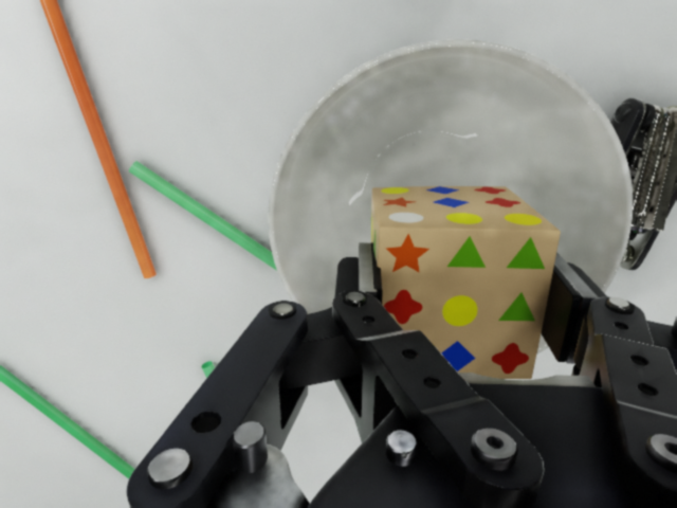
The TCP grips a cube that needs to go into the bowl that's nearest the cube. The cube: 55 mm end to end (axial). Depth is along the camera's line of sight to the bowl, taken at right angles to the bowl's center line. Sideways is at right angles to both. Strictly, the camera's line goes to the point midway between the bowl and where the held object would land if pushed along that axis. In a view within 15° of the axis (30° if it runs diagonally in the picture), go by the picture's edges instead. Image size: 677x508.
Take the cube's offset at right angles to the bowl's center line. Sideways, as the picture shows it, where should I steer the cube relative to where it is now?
Further right
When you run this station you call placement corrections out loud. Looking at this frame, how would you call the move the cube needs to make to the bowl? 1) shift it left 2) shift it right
2
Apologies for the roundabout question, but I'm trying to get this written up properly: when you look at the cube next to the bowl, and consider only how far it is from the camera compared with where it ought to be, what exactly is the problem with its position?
It's too far from the camera
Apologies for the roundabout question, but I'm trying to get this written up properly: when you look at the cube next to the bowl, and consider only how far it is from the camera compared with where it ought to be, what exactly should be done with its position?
Move it closer to the camera
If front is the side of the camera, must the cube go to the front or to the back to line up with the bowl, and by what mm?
To the front, 2.2 mm.
